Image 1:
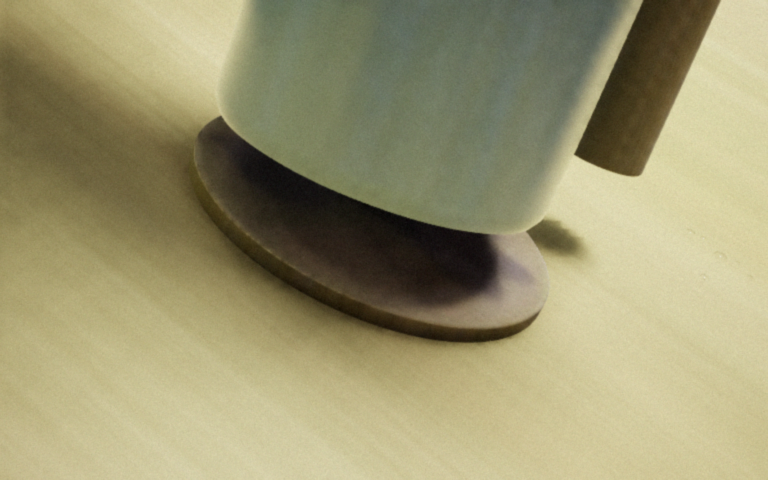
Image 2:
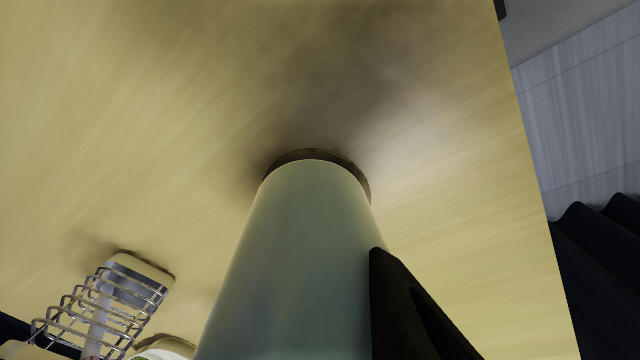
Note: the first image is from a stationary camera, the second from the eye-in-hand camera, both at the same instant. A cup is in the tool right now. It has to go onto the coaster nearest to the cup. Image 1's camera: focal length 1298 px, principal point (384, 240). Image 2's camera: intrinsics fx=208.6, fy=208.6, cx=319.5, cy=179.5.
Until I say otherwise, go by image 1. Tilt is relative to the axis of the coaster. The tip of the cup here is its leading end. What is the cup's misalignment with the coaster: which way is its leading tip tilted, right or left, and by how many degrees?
Right, 4 degrees

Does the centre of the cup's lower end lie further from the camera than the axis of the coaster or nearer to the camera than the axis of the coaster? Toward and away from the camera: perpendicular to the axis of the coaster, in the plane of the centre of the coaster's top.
Nearer

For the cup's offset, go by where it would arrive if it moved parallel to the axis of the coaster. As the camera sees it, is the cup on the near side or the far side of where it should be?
the near side

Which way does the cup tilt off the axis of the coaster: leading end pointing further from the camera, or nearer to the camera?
Nearer

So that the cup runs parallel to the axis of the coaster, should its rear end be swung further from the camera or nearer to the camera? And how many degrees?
8° nearer

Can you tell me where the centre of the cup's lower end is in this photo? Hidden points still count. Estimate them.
(379, 156)

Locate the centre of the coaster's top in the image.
(377, 207)

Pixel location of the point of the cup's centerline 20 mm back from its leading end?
(411, 74)

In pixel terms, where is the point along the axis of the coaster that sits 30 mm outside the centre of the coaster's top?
(429, 96)

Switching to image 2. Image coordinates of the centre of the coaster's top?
(314, 201)

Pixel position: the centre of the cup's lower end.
(311, 206)

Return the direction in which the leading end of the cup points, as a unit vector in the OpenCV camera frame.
[-0.04, -0.52, 0.85]

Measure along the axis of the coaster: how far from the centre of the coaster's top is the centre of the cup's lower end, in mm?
13.1 mm

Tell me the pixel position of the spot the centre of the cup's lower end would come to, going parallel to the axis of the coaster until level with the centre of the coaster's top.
(313, 196)

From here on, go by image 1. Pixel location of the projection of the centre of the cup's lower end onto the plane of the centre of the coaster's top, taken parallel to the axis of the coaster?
(357, 204)

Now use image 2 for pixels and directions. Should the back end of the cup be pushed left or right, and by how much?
Left, 9°

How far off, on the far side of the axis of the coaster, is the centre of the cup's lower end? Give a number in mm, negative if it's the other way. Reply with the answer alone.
-5.1
